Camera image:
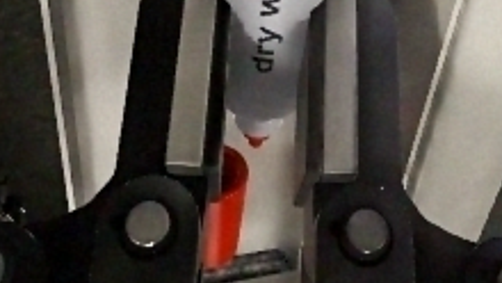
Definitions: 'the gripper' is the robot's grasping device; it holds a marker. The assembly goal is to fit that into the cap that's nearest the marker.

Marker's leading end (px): [255, 146]
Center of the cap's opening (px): [212, 169]
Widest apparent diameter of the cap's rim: 52 px
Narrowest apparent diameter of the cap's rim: 42 px
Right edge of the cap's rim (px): [239, 170]
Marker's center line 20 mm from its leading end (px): [260, 96]
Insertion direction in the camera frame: [-0.10, 0.82, 0.57]
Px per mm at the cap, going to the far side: 3.7
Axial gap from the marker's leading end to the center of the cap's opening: 7.1 mm
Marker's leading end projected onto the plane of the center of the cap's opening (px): [253, 167]
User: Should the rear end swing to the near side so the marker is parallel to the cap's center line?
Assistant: No
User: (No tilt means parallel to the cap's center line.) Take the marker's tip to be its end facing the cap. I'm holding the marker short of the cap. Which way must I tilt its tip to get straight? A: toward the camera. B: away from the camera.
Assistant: A
